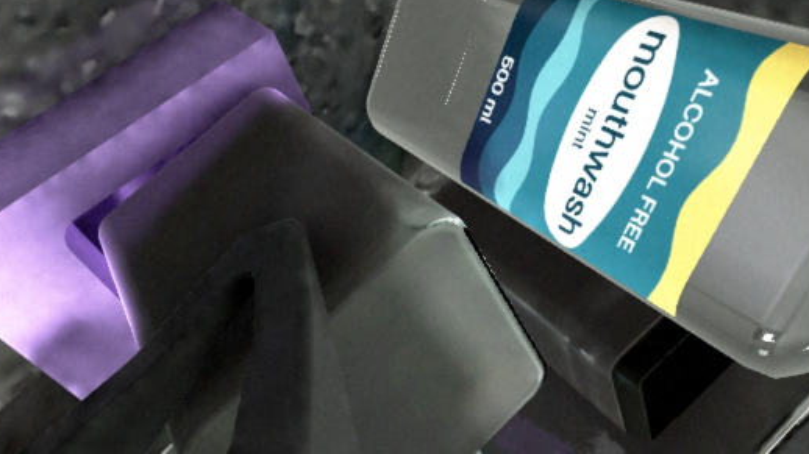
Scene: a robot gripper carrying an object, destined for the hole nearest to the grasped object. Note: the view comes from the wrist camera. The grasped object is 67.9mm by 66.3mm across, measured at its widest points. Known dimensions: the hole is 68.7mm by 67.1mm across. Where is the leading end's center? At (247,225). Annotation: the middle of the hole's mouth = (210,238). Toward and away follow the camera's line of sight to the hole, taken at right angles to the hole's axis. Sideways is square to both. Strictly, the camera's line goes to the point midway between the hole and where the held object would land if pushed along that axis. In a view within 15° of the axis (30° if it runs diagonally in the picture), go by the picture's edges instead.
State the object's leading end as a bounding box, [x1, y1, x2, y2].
[86, 76, 373, 350]
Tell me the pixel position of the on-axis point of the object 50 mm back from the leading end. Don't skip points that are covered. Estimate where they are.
(319,315)
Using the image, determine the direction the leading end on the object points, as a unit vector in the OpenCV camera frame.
[-0.46, -0.38, 0.80]
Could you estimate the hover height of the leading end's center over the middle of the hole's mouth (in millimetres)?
10.4 mm
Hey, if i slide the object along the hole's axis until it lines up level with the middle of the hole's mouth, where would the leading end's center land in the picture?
(234,209)
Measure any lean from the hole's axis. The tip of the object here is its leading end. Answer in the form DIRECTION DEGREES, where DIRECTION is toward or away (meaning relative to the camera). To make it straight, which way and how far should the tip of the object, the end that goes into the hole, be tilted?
toward 5
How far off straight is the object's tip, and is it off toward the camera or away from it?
5°, away from the camera
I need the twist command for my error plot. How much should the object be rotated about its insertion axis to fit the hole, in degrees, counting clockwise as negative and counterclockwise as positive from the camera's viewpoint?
-7°
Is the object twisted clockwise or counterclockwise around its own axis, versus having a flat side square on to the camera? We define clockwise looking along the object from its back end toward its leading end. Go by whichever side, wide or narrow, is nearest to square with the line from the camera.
Counterclockwise
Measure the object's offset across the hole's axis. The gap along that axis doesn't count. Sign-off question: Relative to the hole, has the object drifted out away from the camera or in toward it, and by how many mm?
In toward the camera, 3.8 mm
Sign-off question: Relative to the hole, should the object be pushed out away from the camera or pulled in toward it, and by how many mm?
Out away from the camera, 3.8 mm
